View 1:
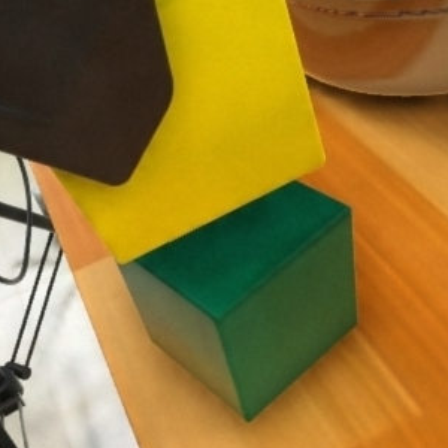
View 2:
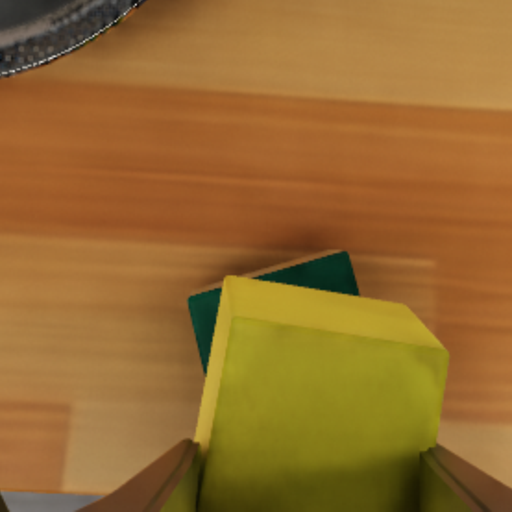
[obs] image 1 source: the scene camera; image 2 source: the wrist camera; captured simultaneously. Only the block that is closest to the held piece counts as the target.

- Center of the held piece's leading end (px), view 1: (191, 152)
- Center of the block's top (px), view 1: (223, 220)
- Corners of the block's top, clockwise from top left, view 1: (101, 234), (230, 144), (355, 205), (213, 319)
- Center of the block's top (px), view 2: (290, 359)
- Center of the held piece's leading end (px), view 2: (300, 385)
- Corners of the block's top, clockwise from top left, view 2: (185, 295), (349, 249), (396, 425), (226, 477)
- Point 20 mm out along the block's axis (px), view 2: (297, 374)
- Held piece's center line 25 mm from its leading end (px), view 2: (319, 441)
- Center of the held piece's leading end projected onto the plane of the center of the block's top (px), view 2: (294, 374)
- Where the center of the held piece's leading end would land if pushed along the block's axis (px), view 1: (212, 229)

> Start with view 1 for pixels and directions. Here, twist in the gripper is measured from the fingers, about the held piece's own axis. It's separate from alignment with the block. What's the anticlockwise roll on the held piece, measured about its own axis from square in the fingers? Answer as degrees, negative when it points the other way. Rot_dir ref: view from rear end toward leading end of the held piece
-10

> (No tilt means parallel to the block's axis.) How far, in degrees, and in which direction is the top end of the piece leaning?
8° to the left

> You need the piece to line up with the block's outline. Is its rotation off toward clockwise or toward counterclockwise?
It's off toward clockwise.

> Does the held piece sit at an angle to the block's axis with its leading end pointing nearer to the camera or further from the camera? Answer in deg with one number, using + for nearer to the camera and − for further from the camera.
-5

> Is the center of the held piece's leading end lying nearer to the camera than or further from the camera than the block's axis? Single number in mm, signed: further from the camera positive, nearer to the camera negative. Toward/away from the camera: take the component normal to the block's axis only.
-1.3

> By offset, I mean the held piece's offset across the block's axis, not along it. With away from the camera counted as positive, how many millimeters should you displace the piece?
1.3 mm

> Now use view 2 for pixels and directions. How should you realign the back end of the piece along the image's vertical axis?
Tilt it up
